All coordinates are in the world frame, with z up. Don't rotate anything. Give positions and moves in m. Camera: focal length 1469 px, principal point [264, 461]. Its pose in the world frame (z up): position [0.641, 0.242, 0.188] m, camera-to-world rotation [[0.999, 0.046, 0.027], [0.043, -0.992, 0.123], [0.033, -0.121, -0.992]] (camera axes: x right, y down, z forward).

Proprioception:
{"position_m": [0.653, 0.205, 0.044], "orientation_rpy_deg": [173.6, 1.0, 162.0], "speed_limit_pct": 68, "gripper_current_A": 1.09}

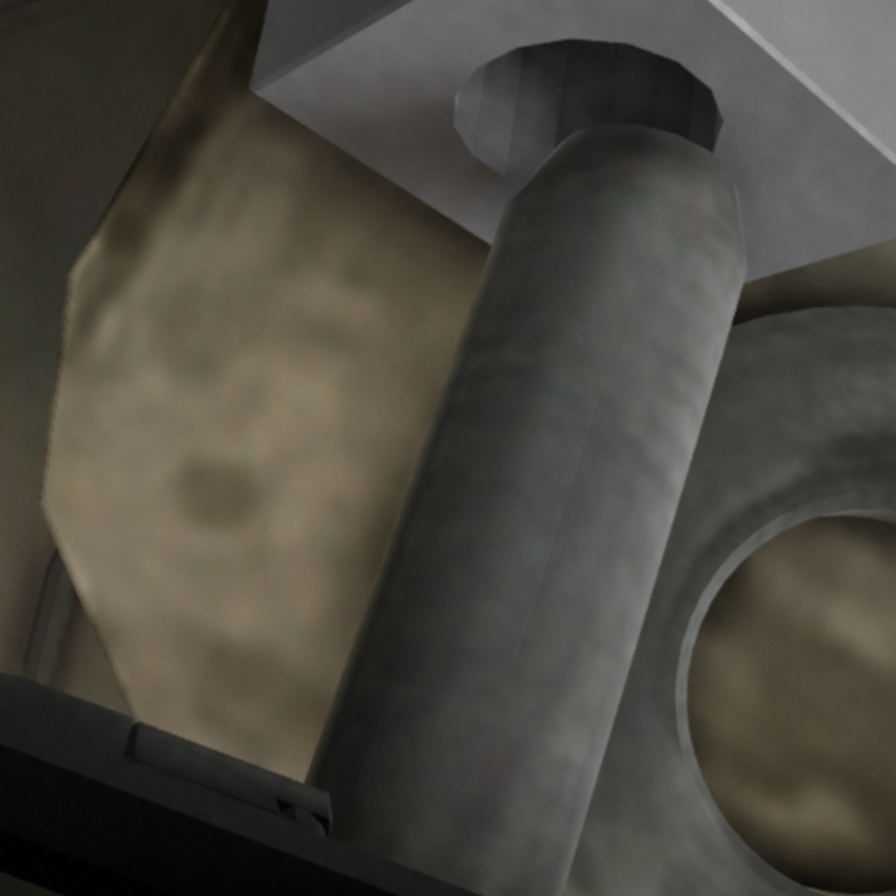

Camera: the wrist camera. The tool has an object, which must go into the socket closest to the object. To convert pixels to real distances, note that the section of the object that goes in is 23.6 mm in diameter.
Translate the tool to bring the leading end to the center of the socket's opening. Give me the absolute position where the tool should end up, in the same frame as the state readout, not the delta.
[0.647, 0.210, 0.043]
